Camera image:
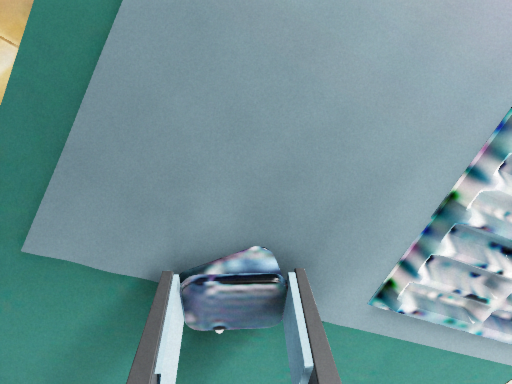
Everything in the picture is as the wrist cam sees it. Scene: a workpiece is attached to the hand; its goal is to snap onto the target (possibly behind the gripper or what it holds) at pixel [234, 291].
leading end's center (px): (234,298)
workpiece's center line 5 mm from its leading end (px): (234,308)
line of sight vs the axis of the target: 43°
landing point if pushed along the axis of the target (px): (234,292)
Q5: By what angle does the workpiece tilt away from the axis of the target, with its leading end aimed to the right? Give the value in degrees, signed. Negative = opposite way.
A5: 1
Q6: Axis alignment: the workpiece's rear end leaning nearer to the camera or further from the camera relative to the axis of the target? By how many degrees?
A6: 10° further
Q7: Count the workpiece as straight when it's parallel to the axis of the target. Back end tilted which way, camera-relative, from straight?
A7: Away from the camera.
